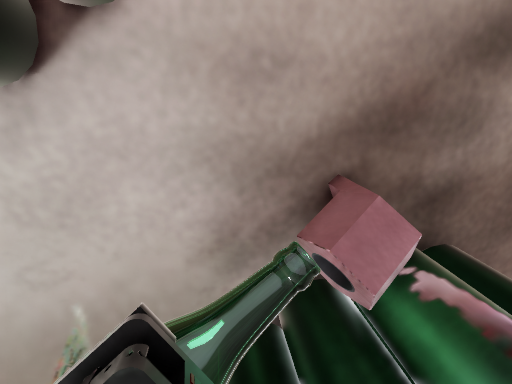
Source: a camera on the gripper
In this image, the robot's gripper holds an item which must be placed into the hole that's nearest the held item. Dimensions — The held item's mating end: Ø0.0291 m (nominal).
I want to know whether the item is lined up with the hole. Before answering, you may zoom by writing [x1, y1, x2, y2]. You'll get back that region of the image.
[180, 170, 390, 380]
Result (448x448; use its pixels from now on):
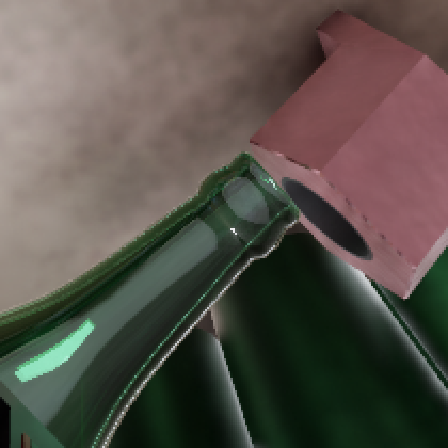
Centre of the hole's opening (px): (323, 218)
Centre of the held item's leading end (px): (272, 181)
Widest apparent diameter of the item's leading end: 89 px
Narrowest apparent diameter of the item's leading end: 6 px
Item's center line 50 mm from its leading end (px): (149, 291)
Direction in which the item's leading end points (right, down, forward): [0.76, -0.65, 0.07]
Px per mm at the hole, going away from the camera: 0.8
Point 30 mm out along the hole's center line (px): (256, 295)
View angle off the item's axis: 86 degrees
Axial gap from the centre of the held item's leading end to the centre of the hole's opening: 2.6 mm
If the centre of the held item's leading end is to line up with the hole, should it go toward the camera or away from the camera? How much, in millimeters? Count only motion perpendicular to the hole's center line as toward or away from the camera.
Unclear from this view: somewhere between 8.0 mm toward and 4.0 mm away. A closer look or another angle would help.
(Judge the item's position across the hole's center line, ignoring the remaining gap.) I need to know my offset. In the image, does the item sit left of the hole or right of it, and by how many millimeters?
Left of it, 17.7 mm
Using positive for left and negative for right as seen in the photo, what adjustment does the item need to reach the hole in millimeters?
-17.7 mm
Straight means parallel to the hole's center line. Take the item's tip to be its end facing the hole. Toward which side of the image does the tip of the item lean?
Right
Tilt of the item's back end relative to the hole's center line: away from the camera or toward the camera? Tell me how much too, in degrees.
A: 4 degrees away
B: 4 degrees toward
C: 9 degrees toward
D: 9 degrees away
D
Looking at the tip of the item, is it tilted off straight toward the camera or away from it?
Toward
